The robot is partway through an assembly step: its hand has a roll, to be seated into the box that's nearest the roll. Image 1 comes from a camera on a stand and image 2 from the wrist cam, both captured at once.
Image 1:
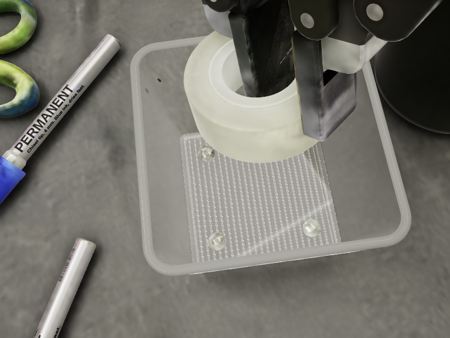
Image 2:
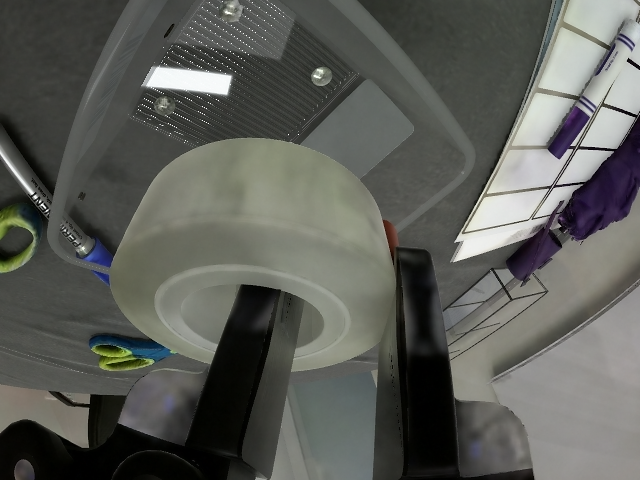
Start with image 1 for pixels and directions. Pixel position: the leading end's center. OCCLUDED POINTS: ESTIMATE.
(267, 104)

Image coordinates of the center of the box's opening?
(260, 134)

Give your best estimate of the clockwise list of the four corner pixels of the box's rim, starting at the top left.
(136, 51), (351, 21), (408, 233), (153, 269)

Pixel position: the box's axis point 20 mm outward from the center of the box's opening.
(262, 112)

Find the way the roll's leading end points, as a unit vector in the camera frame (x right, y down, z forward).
[0.16, 0.53, 0.83]

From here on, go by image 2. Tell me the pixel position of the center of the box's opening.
(261, 202)

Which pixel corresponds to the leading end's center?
(265, 245)

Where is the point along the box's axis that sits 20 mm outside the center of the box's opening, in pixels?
(274, 265)

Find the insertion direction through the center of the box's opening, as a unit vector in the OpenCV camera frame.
[-0.25, -0.77, 0.59]

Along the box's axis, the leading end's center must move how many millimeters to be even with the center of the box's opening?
17.5 mm

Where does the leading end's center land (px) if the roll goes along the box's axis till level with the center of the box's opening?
(255, 190)

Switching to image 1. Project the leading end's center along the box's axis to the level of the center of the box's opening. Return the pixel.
(265, 124)

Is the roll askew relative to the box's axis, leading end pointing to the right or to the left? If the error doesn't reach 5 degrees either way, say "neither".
right

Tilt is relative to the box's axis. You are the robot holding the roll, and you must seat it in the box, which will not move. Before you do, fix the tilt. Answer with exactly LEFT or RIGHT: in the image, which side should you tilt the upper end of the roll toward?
RIGHT

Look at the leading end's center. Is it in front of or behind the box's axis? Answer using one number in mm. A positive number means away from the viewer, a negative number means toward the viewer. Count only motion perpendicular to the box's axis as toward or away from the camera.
+4.5

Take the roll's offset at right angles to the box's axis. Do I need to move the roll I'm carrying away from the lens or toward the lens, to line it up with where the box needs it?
I need to move it toward the lens.

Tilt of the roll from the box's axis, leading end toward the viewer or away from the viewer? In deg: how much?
12 degrees toward

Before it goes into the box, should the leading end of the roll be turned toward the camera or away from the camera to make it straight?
away

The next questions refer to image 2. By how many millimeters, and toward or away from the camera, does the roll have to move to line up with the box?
4.7 mm away from the camera.
